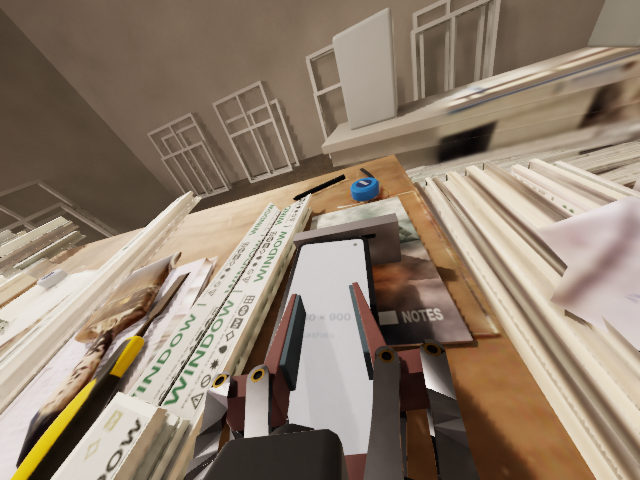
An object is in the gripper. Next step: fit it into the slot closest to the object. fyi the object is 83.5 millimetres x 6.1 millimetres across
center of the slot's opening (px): (341, 241)
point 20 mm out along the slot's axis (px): (341, 252)
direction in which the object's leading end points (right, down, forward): [0.11, -0.63, 0.77]
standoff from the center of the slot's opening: 5.7 mm
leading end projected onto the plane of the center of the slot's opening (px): (332, 237)
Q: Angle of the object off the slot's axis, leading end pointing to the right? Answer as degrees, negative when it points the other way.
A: 1
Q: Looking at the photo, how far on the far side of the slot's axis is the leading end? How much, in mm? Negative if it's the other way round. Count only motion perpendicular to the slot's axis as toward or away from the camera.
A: -6.2
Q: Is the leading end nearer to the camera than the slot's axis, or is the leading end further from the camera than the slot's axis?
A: nearer
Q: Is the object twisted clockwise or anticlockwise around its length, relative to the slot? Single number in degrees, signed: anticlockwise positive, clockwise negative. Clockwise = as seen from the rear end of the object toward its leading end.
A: -5
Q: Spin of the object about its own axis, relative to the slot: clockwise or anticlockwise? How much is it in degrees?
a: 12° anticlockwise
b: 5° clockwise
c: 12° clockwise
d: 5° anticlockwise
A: b
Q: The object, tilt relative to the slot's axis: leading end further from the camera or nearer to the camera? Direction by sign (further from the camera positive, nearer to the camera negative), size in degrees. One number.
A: 2
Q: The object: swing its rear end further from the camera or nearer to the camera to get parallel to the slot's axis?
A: further
